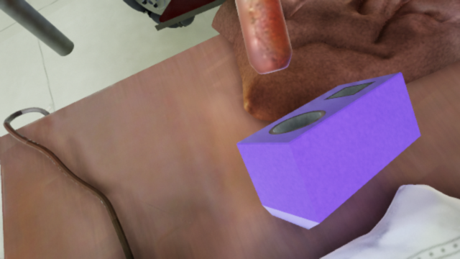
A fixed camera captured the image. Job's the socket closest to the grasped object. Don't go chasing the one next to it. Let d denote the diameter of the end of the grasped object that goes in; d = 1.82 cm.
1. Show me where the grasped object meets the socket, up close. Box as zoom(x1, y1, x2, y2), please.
zoom(210, 0, 380, 170)
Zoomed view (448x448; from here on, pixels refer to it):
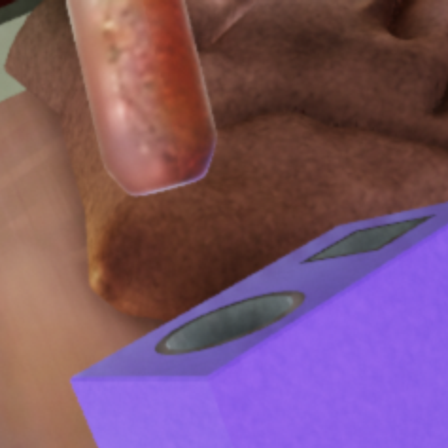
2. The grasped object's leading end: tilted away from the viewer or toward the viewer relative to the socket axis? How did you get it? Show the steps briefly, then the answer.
If it were straight, the grasped object would be seen about 87° from end-on
It's seen about 93° from end-on
Its rear end leans 93 - 87 = 6° away from the viewer, so its leading end points toward the viewer
=> Toward
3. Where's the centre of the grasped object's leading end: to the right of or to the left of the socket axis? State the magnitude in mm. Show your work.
Leading end at (168, 188), socket at (227, 321)
Gap along the axis ≈ 23.4 mm
Pushed straight in, it lands at (219, 323)
Its miss has a component of 8.2 px to the left
Scale that way ≈ 6.27 px/mm
Offset = 8.2 / 6.27 = 1.3 mm
=> 1.3 mm left
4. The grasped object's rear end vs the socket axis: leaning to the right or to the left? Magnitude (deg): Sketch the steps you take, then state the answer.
Leading end at (168, 188)
20 mm back along its center line: (139, 62)
If it were straight, that would be at (121, 66)
The difference has a component of 17.9 px to the right
At about 6.61 px/mm, that's 17.9 / 6.61 = 2.7 mm
Its rear end leans asin(2.7 / 20) = 8° that way, so its leading end points to the left
=> 8° right
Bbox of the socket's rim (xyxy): [165, 295, 293, 349]
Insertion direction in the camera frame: [0.39, 0.91, 0.17]
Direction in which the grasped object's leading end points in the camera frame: [0.24, 0.96, 0.10]
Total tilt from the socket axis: 9°
